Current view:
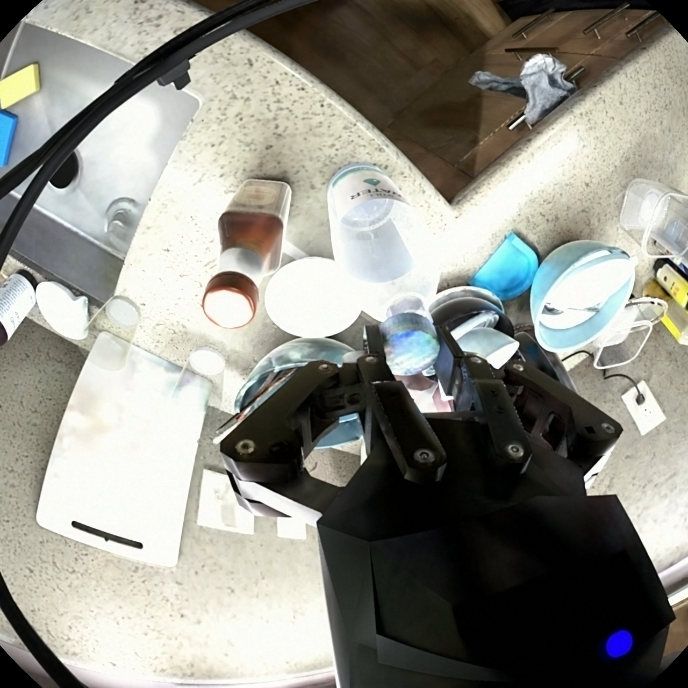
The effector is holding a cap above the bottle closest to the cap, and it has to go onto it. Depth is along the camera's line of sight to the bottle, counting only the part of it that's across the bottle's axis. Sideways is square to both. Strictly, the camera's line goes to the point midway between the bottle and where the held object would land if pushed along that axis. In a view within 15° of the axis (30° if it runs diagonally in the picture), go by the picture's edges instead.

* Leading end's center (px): (405, 336)
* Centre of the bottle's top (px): (411, 326)
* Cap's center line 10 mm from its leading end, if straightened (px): (409, 350)
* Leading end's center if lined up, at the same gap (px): (417, 346)
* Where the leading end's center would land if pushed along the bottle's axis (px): (398, 316)
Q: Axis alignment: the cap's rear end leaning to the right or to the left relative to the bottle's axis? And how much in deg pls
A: Left, 4°
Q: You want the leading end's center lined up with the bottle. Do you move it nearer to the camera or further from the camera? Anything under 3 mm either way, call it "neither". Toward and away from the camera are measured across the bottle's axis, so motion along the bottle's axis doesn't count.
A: Further
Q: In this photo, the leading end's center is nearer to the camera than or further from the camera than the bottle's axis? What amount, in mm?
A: Nearer, 11.1 mm
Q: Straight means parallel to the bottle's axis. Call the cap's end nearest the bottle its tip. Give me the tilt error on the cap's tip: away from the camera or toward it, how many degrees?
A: Away from the camera, 6°
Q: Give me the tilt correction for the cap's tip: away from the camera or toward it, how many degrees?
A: Toward the camera, 6°
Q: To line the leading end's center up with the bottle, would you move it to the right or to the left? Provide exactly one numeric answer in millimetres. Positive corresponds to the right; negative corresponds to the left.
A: 4.9
